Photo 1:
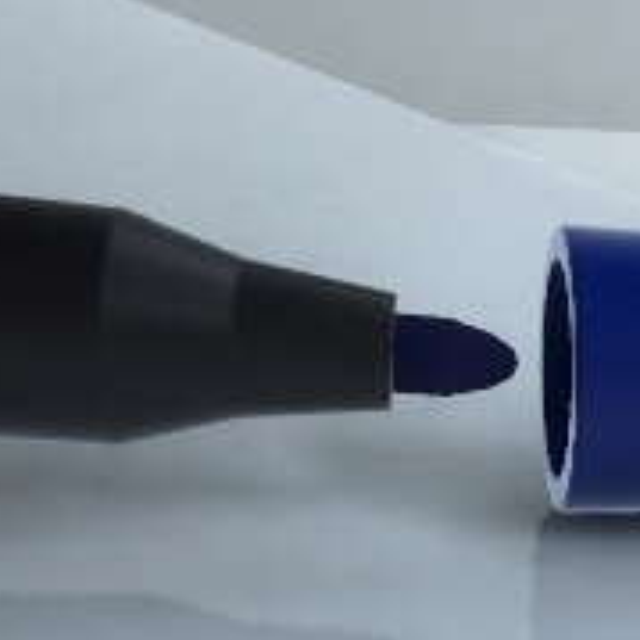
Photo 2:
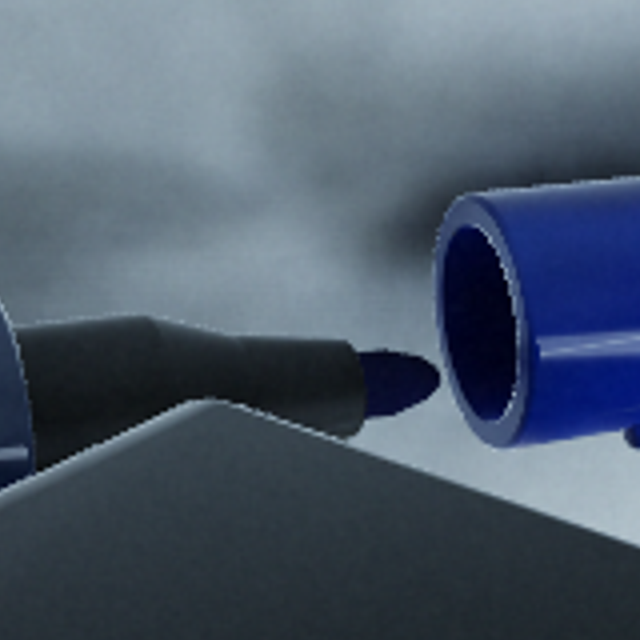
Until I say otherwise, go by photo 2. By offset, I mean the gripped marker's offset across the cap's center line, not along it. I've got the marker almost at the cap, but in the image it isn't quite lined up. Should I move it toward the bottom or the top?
top
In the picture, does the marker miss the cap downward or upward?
It misses downward in the picture.
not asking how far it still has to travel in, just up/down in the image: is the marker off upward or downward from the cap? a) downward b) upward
a
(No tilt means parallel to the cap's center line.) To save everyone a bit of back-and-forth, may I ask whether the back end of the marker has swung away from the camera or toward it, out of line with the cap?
Toward
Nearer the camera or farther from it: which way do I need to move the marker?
Nearer the camera.
